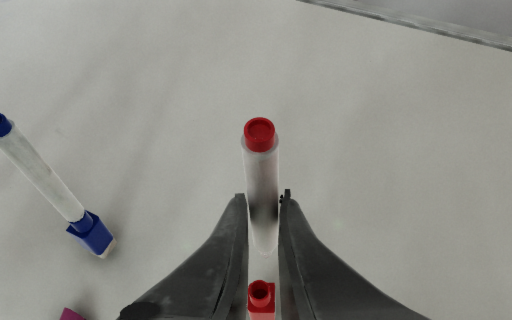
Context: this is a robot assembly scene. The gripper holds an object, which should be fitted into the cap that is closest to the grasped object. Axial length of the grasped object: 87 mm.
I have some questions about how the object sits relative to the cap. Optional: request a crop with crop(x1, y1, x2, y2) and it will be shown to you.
crop(190, 200, 310, 320)
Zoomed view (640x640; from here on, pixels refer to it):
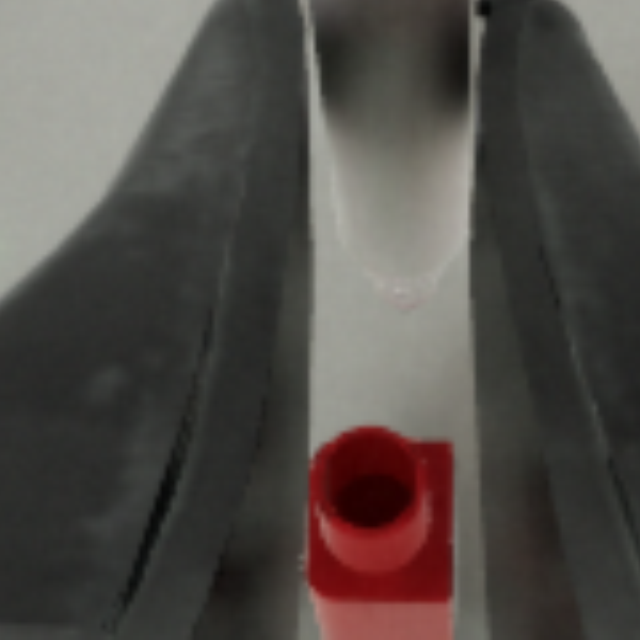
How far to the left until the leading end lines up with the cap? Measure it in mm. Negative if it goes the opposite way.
4.4
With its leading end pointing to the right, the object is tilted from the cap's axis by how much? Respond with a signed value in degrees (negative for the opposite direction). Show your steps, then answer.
Leading end at (406, 295)
30 mm back along its center line: (397, 134)
If it were straight, that would be at (393, 126)
The difference has a component of 3.7 px to the right
At about 15.45 px/mm, that's 3.7 / 15.45 = 0.2 mm
Its back end leans asin(0.2 / 30) = 0° that way
Answer: 0
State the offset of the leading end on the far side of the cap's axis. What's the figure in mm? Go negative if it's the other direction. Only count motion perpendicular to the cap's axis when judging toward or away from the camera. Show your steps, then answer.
Leading end at (406, 295), cap at (369, 480)
Gap along the axis ≈ 16.0 mm
Pushed straight in, it lands at (412, 367)
Its miss has a component of 107.5 px further from the camera
Scale that way ≈ 12.31 px/mm
Offset = 107.5 / 12.31 = 8.7 mm
Answer: 8.7
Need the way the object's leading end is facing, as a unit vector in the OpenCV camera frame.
[0.04, 0.53, 0.85]
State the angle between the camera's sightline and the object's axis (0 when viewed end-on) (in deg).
20°
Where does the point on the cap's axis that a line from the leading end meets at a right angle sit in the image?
(360, 415)
